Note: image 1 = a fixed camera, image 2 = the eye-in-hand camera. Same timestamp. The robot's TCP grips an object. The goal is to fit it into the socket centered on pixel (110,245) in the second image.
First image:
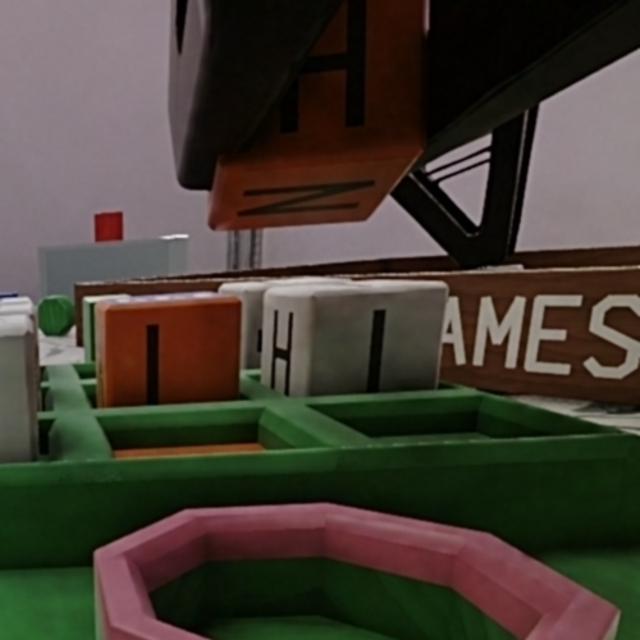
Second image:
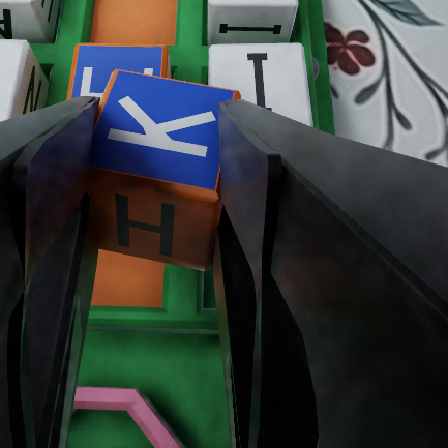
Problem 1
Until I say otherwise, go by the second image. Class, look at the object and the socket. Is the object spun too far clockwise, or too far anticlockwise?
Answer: clockwise
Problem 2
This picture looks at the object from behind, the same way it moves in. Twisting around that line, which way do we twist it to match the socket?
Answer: Counterclockwise.
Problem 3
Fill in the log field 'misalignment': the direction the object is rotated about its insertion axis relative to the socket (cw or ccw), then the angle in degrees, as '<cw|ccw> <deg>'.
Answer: cw 10
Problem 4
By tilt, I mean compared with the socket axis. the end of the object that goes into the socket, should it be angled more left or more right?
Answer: right
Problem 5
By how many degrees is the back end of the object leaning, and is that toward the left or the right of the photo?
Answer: 4°, toward the right.
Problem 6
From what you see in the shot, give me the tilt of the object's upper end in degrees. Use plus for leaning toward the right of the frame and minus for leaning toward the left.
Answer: 4°
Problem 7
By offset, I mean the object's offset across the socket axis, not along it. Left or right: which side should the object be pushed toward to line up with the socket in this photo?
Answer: left
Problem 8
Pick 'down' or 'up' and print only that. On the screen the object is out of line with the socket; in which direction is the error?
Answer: up
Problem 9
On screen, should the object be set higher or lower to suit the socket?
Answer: lower
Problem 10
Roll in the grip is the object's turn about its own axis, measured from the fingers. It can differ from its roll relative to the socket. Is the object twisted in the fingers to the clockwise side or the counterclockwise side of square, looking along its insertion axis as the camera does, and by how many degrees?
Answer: the clockwise side, 12 degrees
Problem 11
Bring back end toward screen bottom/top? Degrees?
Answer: Toward screen bottom, 17°
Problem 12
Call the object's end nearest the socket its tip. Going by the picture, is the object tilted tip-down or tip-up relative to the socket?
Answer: tip-down
